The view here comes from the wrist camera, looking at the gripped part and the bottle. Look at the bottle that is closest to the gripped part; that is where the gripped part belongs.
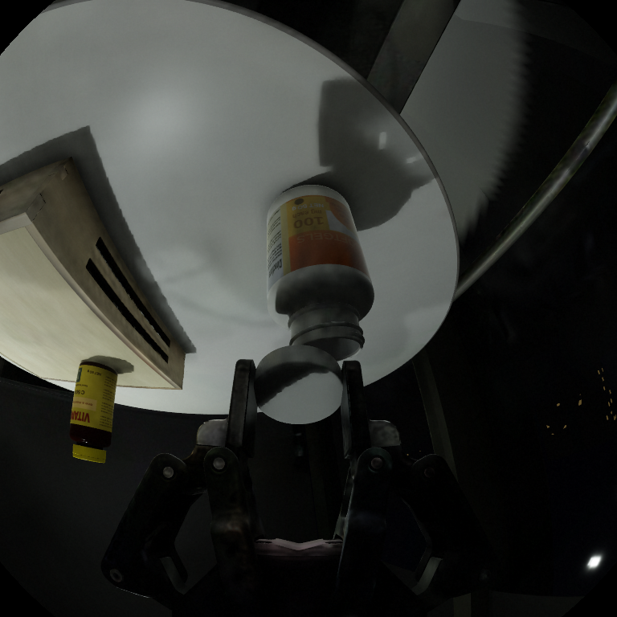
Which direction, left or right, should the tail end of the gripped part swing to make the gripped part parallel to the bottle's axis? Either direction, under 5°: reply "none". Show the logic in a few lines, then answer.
Leading end at (298, 379)
10 mm back along its center line: (298, 395)
If it were straight, that would be at (300, 400)
The difference has a component of 0.4 px left
At about 2.26 px/mm, that's 0.4 / 2.26 = 0.2 mm
Its tail end leans asin(0.2 / 10) = 1° that way, so its leading end points right
Answer: none

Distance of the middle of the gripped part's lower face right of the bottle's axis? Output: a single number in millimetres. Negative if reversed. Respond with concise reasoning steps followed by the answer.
Leading end at (298, 379), bottle at (328, 352)
Gap along the axis ≈ 12.6 mm
Pushed straight on, it lands at (296, 354)
Its miss has a component of 31.7 px left
Scale that way ≈ 2.08 px/mm
Offset = 31.7 / 2.08 = 15.2 mm
Answer: -15.2

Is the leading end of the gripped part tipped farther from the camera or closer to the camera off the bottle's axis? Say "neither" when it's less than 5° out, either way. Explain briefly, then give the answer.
If it were straight, the gripped part would be seen about 74° from end-on
It's seen about 43° from end-on
Its tail end leans 74 - 43 = 31° closer to the camera, so its leading end points farther from the camera
Answer: Farther

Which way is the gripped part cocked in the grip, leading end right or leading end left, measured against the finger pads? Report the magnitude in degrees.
1° left

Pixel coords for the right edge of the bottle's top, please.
(363, 348)

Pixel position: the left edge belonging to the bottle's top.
(292, 356)

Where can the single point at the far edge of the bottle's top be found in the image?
(327, 364)

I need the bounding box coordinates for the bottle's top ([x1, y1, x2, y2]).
[292, 336, 363, 364]

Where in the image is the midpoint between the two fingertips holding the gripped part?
(298, 369)

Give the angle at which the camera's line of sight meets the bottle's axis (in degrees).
69

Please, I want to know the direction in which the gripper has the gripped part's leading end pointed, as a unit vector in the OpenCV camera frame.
[-0.03, -0.47, 0.88]
